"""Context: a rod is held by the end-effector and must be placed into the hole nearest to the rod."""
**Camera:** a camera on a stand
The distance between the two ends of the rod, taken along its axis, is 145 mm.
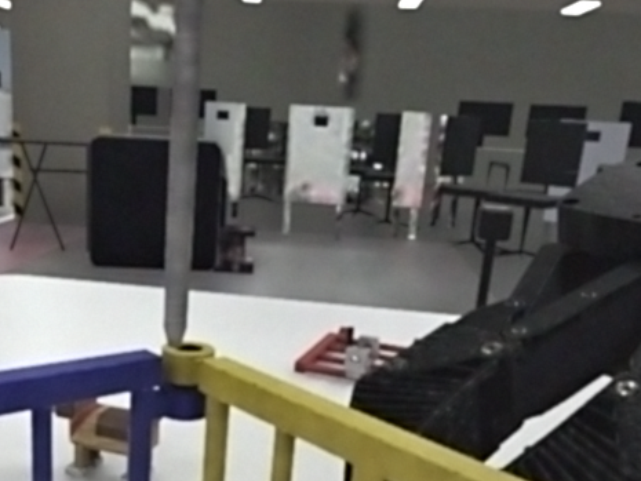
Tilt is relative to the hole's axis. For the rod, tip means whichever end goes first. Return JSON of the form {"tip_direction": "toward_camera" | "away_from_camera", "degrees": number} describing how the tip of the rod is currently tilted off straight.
{"tip_direction": "away_from_camera", "degrees": 6.4}
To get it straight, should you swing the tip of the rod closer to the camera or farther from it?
closer
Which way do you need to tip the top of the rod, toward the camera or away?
away
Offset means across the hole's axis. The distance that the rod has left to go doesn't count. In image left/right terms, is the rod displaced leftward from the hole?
Yes
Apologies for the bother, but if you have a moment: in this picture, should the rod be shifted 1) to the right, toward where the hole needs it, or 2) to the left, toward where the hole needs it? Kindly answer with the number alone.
1
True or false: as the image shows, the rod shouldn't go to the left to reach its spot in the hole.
True
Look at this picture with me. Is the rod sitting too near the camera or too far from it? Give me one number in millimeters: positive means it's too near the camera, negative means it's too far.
+5.5 mm
